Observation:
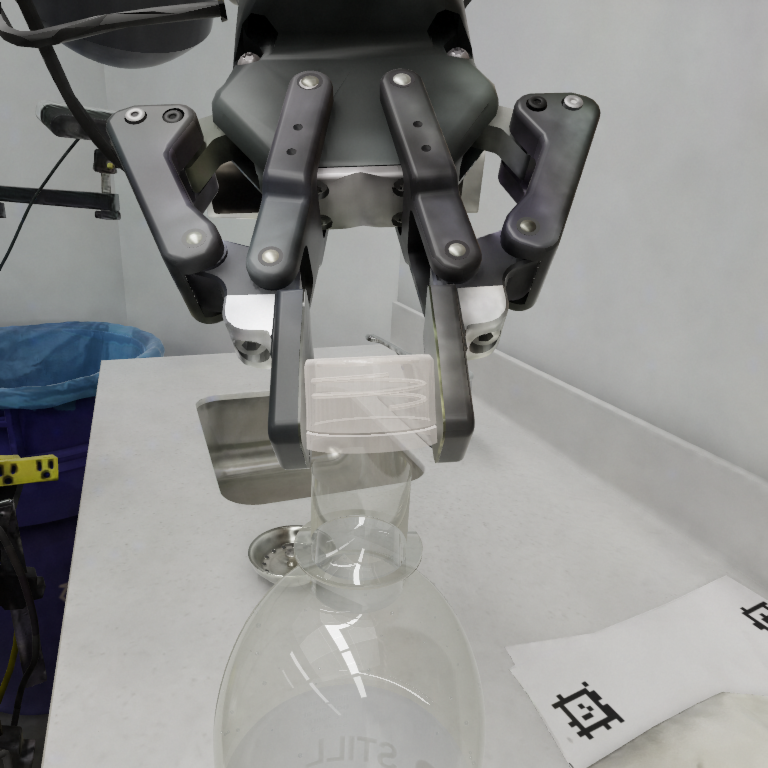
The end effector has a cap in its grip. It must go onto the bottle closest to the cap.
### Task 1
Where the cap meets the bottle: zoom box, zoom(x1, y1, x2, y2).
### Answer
zoom(200, 260, 560, 620)
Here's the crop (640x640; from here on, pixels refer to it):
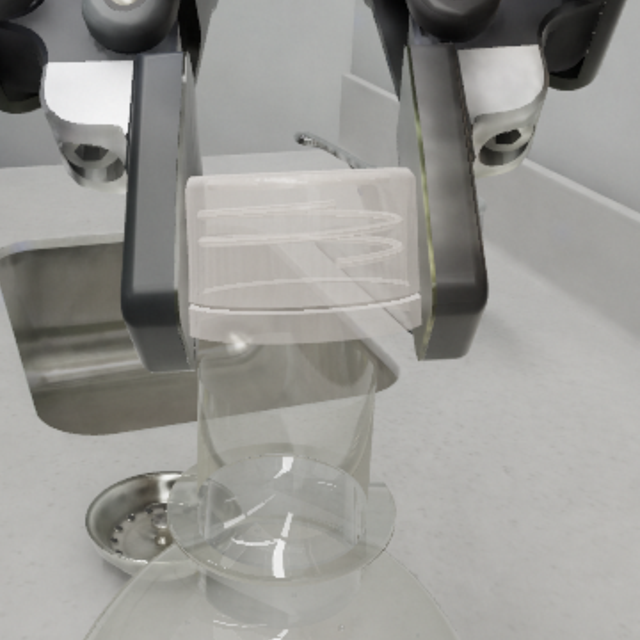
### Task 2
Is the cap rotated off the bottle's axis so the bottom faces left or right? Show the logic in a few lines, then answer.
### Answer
Bottom at (304, 323)
10 mm back along its center line: (301, 246)
If it were straight, that would be at (308, 250)
The difference has a component of 6.9 px left
At about 7.85 px/mm, that's 6.9 / 7.85 = 0.9 mm
Its tail end leans asin(0.9 / 10) = 5° that way, so its bottom points right
Final answer: Right
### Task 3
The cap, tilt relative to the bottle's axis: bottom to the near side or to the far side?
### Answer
Near side
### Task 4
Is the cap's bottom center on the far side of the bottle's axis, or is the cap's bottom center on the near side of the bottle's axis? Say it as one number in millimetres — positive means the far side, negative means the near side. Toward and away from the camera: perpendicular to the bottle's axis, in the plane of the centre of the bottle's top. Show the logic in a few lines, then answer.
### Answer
Bottom at (304, 323), bottle at (282, 494)
Gap along the axis ≈ 25.2 mm
Pushed straight on, it lands at (296, 491)
Its miss has a component of 3.1 px to the far side
Scale that way ≈ 4.17 px/mm
Offset = 3.1 / 4.17 = 0.7 mm
Final answer: 0.7
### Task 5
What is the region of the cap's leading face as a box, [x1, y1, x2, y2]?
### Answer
[184, 306, 424, 344]
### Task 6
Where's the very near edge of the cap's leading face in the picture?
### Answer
(301, 343)
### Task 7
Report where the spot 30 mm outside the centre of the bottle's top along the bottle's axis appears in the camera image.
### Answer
(291, 290)
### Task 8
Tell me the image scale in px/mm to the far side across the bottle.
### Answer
4.2
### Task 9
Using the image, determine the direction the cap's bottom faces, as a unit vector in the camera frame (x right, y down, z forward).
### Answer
[0.04, 1.00, 0.05]
